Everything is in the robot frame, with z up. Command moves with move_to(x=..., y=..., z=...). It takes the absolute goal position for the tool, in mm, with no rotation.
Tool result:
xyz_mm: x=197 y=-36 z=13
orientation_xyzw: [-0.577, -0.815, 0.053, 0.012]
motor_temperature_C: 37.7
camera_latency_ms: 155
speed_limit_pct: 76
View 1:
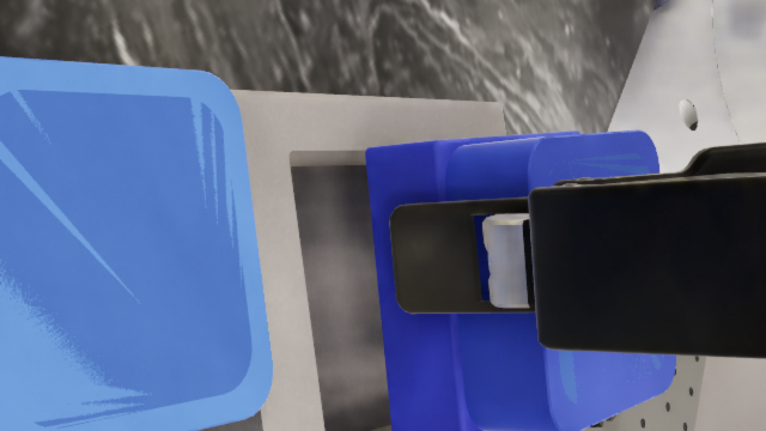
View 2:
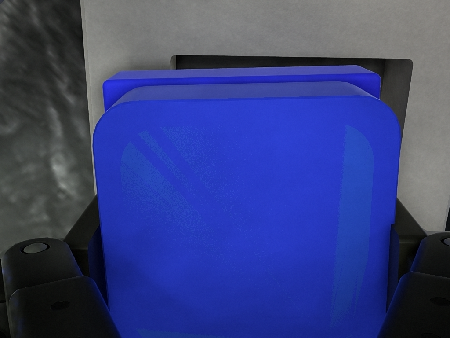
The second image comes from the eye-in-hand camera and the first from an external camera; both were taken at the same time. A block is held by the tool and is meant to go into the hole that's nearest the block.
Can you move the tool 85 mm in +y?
move_to(x=197, y=49, z=13)
